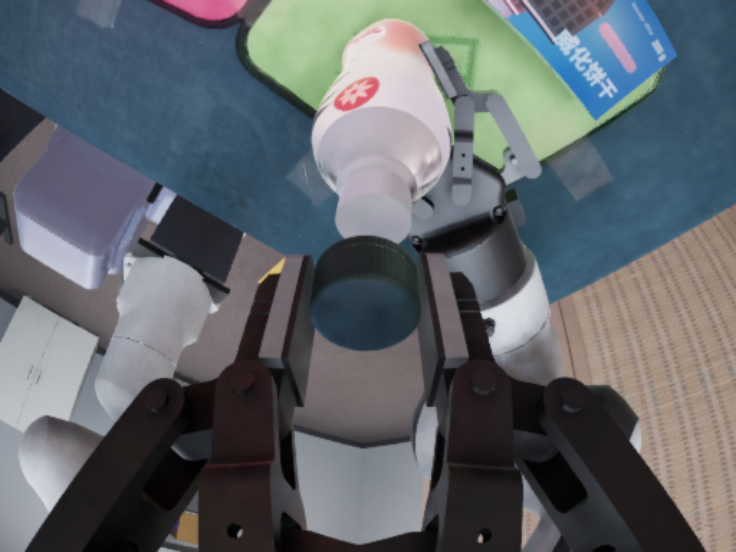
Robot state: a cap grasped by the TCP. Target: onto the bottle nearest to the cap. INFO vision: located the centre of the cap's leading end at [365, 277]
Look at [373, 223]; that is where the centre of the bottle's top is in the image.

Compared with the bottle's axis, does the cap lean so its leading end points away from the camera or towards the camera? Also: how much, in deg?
away, 13°
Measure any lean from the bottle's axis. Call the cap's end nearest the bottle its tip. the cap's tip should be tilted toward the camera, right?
yes
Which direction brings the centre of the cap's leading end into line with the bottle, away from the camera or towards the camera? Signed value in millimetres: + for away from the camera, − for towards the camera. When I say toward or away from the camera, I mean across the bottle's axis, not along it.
0.6
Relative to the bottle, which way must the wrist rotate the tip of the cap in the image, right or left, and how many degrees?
Right, 3 degrees
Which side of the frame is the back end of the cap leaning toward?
Right
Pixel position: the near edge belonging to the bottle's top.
[376, 194]
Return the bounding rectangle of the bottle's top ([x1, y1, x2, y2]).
[335, 193, 411, 249]
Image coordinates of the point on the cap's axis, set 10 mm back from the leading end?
[365, 299]
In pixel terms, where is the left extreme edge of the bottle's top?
[334, 219]
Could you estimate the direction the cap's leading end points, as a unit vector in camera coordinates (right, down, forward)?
[0.01, -0.64, 0.77]
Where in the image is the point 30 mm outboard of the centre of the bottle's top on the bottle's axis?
[366, 293]
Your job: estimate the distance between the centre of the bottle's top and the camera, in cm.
12.9 cm
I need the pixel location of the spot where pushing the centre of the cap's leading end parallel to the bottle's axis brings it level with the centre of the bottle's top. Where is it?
[371, 222]
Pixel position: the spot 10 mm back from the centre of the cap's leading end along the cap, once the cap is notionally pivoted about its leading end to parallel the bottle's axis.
[363, 304]
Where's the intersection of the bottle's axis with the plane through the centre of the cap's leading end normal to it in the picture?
[367, 278]
